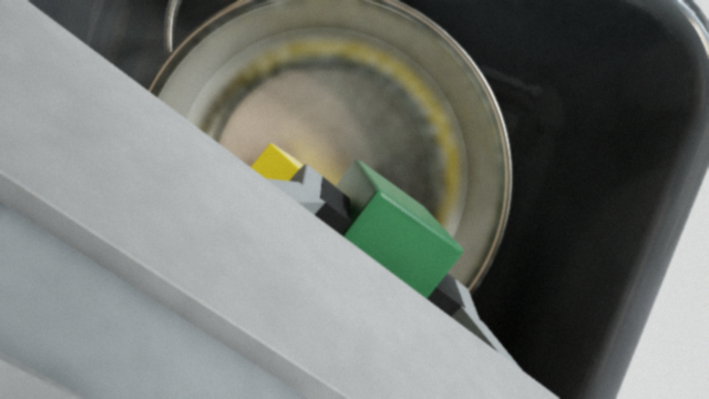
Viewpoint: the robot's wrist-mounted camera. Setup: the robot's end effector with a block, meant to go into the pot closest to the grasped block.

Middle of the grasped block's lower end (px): [353, 233]
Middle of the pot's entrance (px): [322, 182]
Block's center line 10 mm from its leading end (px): [358, 244]
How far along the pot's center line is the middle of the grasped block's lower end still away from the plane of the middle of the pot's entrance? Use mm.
Hard to tell from nearly end-on: probably 4 to 23 mm. A look from the side would settle it.
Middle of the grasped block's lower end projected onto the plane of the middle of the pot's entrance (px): [352, 227]
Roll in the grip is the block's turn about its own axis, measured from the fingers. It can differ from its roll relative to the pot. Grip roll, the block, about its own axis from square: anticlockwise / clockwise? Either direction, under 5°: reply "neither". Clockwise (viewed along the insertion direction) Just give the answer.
neither
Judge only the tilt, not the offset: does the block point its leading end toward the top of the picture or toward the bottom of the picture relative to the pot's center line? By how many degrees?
10° up
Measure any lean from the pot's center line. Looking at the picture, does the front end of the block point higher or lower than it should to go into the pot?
higher
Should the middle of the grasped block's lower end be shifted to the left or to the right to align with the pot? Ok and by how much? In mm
9.4 mm left
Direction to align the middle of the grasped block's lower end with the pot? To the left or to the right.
Left
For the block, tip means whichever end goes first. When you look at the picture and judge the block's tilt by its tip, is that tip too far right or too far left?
The tip is too far left.
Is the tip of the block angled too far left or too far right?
Too far left
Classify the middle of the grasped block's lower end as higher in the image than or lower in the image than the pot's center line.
Lower
